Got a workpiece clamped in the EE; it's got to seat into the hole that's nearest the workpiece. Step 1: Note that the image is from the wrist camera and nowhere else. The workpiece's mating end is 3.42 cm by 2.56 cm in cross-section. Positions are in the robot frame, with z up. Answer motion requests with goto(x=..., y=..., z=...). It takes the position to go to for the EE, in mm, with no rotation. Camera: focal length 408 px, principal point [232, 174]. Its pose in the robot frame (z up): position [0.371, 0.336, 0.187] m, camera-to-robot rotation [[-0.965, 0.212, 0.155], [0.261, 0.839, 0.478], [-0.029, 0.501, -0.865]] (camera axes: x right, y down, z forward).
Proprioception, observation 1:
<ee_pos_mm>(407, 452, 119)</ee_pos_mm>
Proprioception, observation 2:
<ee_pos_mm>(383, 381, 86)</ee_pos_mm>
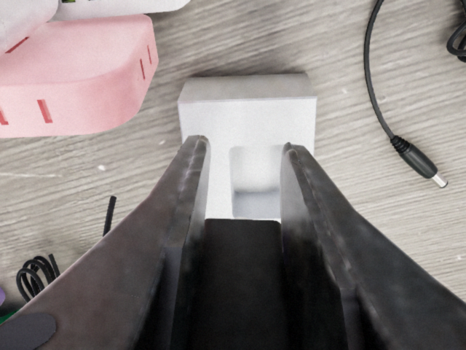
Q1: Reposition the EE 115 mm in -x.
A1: goto(x=268, y=381, z=86)
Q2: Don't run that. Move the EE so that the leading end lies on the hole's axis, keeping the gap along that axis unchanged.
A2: goto(x=374, y=384, z=86)
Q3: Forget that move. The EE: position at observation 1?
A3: (407, 452, 119)
